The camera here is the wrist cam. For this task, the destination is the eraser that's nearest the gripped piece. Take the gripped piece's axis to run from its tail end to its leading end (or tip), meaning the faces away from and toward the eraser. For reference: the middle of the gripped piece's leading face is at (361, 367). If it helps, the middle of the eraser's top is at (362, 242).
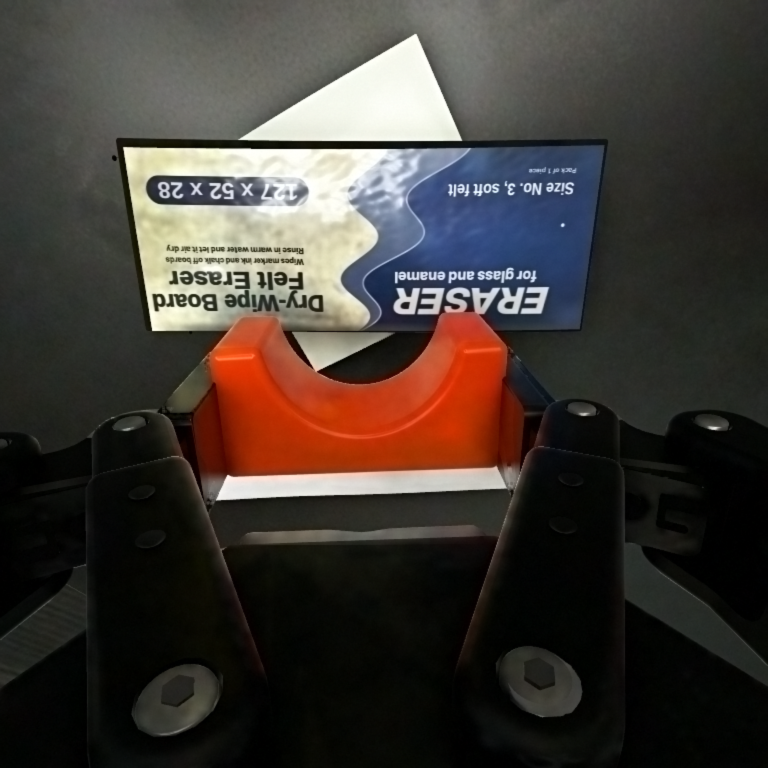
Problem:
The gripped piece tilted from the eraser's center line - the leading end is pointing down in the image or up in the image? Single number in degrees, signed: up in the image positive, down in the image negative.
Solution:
1
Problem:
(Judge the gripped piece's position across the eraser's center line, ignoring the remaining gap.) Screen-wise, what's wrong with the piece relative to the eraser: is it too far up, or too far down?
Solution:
It's too far down on the screen.
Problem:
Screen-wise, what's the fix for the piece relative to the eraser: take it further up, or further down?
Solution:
Take it further up on the screen.
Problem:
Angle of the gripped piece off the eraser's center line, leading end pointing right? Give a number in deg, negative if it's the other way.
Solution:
-1
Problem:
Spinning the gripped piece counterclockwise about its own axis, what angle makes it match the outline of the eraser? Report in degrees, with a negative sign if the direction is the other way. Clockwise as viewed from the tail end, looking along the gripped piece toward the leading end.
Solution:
-1
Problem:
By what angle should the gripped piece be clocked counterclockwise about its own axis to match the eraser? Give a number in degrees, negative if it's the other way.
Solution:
-1
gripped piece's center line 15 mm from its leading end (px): (361, 389)
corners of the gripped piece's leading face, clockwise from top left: (237, 315), (479, 310), (473, 415), (249, 422)
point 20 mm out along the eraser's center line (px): (361, 251)
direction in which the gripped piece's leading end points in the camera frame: [-0.05, -0.36, 0.93]
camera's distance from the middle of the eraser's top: 14.9 cm
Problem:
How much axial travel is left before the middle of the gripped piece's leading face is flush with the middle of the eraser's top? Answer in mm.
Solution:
Can't tell exactly from nearly end-on: about 5 to 21 mm. A side view would settle it.
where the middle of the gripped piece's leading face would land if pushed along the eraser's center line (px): (361, 348)
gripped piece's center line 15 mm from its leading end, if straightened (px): (360, 388)
